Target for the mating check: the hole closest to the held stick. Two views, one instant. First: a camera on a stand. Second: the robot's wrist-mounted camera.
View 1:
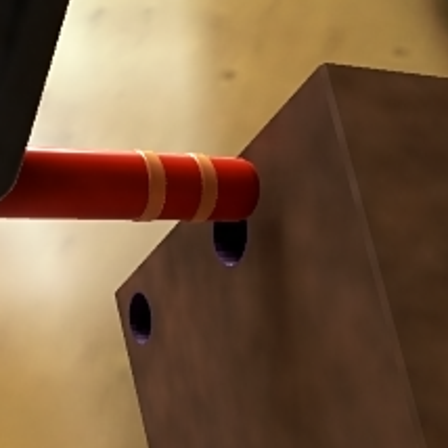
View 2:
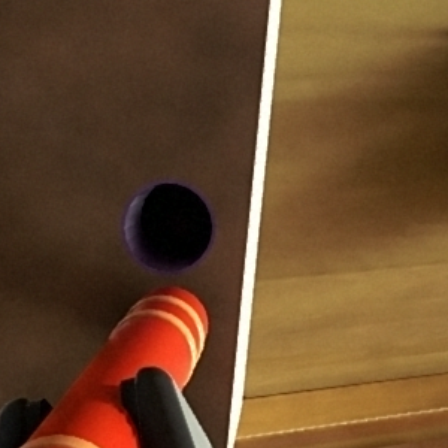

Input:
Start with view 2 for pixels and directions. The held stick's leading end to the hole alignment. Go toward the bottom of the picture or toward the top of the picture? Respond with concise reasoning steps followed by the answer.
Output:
Leading end at (171, 321), hole at (168, 227)
Gap along the axis ≈ 2.0 mm
Pushed straight in, it lands at (173, 318)
Its miss has a component of 90.4 px toward the bottom of the picture
Scale that way ≈ 10.31 px/mm
Offset = 90.4 / 10.31 = 8.8 mm
Answer: up
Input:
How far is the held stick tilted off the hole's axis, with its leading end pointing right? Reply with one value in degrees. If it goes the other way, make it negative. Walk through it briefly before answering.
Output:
Leading end at (171, 321)
30 mm back along its center line: (121, 402)
If it were straight, that would be at (130, 383)
The difference has a component of 9.5 px left
At about 13.67 px/mm, that's 9.5 / 13.67 = 0.7 mm
Its rear end leans asin(0.7 / 30) = 1° that way, so its leading end points right
Answer: 1
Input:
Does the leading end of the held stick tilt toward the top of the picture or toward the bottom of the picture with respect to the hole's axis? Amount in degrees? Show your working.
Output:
Leading end at (171, 321)
30 mm back along its center line: (121, 402)
If it were straight, that would be at (130, 383)
The difference has a component of 19.2 px toward the bottom of the picture
At about 13.49 px/mm, that's 19.2 / 13.49 = 1.4 mm
Its rear end leans asin(1.4 / 30) = 3° that way, so its leading end points toward the top of the picture
Answer: 3° up
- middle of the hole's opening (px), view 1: (229, 232)
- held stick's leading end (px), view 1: (247, 190)
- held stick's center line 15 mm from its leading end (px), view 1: (139, 186)
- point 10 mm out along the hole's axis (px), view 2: (156, 236)
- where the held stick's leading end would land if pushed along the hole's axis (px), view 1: (261, 190)
